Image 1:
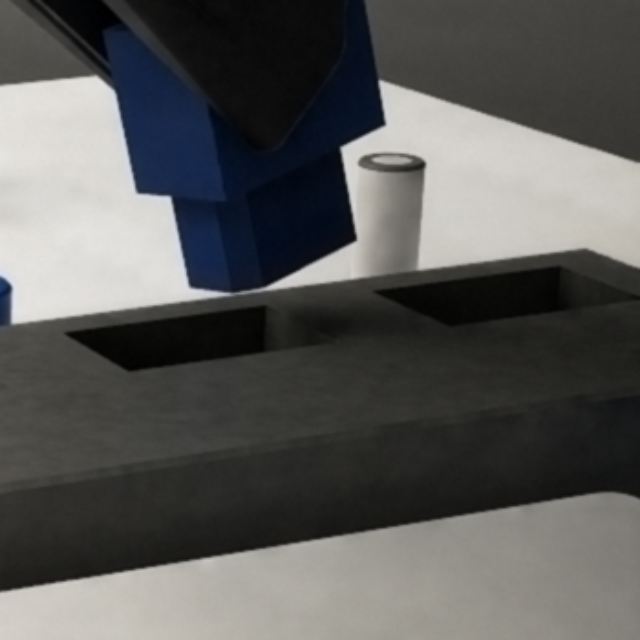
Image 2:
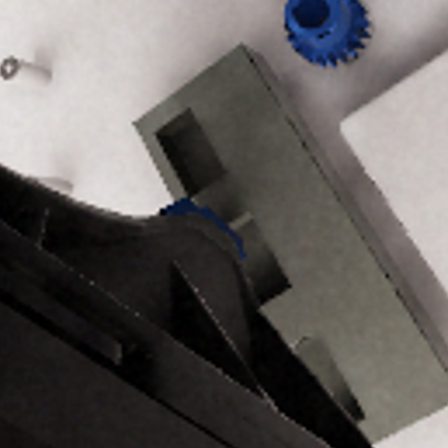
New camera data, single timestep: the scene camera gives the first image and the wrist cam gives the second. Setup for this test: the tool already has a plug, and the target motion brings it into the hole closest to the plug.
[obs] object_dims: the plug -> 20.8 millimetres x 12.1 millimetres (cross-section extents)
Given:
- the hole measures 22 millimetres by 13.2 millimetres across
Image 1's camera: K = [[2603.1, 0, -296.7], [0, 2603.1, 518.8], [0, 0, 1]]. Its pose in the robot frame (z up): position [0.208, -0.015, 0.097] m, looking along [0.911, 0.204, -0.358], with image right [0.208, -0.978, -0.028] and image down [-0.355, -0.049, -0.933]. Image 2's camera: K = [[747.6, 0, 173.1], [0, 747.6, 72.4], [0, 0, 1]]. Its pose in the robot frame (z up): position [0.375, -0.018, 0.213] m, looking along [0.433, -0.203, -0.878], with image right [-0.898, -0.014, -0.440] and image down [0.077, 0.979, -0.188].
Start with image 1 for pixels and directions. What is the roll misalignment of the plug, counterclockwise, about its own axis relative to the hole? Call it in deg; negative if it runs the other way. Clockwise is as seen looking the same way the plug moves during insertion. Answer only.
14.3
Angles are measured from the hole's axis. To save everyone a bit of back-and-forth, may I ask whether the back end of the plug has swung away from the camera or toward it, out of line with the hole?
Toward
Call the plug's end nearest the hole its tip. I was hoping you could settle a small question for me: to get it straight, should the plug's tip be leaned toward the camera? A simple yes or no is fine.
Yes
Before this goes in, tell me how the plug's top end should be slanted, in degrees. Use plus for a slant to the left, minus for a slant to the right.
-12.9°
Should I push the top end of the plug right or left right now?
Right
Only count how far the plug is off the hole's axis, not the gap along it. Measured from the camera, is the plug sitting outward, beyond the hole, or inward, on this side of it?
Outward
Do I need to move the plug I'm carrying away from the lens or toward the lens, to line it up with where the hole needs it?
I need to move it toward the lens.
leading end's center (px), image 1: (280, 260)
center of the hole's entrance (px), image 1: (200, 337)
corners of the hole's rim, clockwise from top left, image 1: (61, 332), (266, 305), (341, 341), (128, 371)
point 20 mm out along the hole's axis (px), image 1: (209, 125)
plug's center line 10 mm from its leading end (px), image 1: (261, 159)
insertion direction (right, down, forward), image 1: [0.03, 0.93, 0.36]
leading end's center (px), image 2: (215, 233)
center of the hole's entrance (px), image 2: (249, 261)
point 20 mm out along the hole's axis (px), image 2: (219, 264)
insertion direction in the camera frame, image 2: [0.44, 0.19, 0.88]
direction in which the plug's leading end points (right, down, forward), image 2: [0.39, -0.03, 0.92]
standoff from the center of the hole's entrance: 5.7 mm
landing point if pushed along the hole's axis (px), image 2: (224, 233)
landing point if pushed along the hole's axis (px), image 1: (277, 318)
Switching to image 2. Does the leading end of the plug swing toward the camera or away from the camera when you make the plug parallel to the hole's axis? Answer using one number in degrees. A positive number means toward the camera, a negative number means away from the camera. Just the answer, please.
2.1
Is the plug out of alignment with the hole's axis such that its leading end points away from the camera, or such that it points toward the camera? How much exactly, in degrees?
away, 2.1°
